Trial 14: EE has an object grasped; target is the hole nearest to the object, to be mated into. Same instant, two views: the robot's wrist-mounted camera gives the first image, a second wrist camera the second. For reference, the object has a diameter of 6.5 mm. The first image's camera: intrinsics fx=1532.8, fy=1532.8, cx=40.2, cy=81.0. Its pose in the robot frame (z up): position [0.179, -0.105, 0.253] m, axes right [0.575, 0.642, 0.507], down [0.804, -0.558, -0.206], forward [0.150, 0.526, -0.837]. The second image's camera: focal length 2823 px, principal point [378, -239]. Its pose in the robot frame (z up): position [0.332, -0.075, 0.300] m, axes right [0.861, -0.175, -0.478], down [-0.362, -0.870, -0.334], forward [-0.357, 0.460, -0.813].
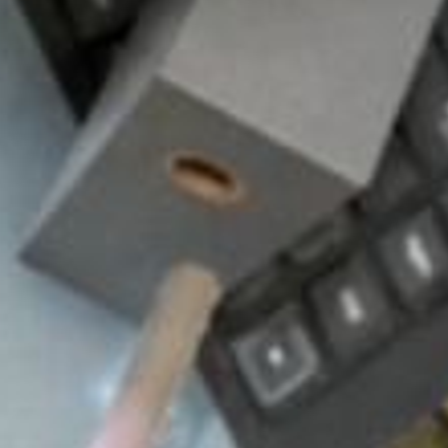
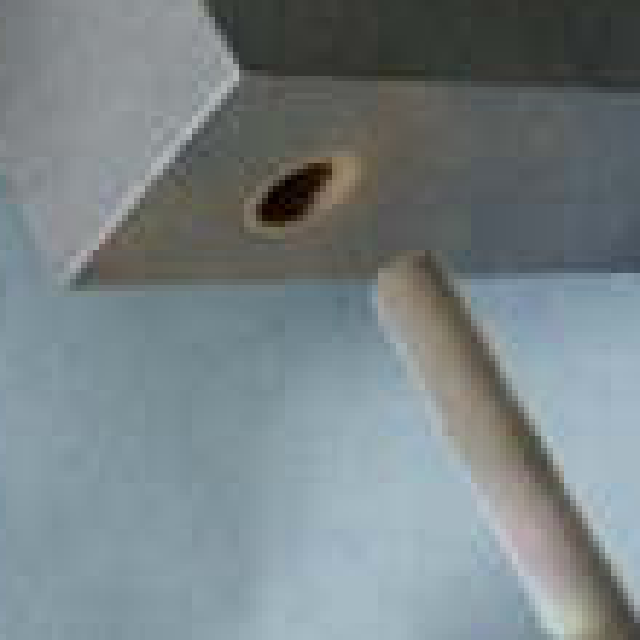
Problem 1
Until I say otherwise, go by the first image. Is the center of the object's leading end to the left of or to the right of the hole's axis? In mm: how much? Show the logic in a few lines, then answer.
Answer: Leading end at [198, 273], hole at [203, 177]
Gap along the axis ≈ 11.4 mm
Pushed straight in, it lands at [232, 197]
Its miss has a component of 34.1 px right
Scale that way ≈ 8.05 px/mm
Offset = 34.1 / 8.05 = 4.2 mm
So: 4.2 mm right

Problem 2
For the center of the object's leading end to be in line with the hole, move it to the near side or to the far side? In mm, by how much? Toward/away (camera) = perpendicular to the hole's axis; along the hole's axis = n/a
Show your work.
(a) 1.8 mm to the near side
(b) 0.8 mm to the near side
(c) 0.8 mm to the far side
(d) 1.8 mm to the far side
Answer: The first image: leading end at [198, 273], hole at [203, 177]
The second image: leading end at [402, 270], hole at [303, 193]
Let g be the gap along the axis, d the offset away from the first image's camera, and s the offset to the right in the first image
s ≈ 4.2 mm
In the first image it looks 11.0 mm out along the axis: 0.9 g + 0.44 d - 0.01 s = 11.0
In the second image it looks 4.1 mm across the axis (right is positive): 0.75 d + 0.66 s = 4.1
Solving: g = 11.4 mm, d = 1.8 mm
So: a
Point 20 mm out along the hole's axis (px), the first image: [140, 314]
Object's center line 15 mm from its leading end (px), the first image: [150, 380]
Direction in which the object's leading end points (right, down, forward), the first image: [0.42, -0.78, 0.46]
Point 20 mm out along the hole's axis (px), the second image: [410, 392]
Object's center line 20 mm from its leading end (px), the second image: [516, 480]
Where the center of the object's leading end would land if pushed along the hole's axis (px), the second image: [340, 159]
